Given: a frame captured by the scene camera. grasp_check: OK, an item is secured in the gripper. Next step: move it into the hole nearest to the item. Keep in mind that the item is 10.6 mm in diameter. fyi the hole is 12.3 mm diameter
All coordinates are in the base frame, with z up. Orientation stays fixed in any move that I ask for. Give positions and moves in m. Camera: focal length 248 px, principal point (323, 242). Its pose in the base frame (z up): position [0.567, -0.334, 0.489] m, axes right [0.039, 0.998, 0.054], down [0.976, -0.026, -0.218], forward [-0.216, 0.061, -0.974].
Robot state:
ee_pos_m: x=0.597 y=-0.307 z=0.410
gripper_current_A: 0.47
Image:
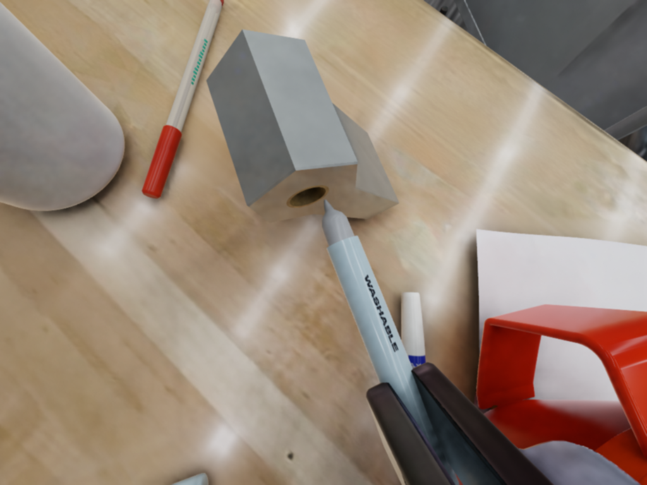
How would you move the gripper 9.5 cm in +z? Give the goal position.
x=0.597 y=-0.307 z=0.505

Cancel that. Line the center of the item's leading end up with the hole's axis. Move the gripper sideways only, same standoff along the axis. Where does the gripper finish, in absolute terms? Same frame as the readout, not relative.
x=0.598 y=-0.311 z=0.409

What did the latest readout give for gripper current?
0.47 A
